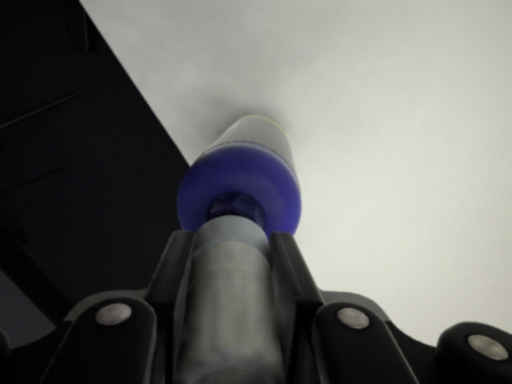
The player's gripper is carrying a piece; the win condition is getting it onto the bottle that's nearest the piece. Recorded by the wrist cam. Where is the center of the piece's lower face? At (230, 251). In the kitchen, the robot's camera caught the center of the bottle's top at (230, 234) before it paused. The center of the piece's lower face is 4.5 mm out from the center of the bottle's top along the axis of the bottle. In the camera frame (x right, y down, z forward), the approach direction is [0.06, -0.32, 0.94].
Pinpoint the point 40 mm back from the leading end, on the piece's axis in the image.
(230, 350)

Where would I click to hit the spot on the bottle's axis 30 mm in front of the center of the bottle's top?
(213, 291)

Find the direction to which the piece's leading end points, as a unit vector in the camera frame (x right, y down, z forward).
[-0.08, -0.31, 0.95]

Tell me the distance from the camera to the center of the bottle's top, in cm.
10.5 cm

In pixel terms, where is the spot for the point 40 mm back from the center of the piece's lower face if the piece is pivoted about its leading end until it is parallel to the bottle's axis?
(202, 353)

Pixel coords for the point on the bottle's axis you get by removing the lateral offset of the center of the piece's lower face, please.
(228, 240)

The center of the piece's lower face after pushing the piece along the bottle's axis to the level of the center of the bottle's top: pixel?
(232, 244)

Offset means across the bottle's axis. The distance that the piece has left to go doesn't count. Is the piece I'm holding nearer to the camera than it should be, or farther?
It's farther than it should be.

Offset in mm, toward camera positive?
-3.5 mm

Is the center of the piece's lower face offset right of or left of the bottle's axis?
right

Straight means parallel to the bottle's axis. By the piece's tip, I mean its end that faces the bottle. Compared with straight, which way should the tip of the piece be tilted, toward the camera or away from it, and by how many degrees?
Toward the camera, 3°

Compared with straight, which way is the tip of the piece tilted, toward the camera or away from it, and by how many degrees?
Away from the camera, 3°
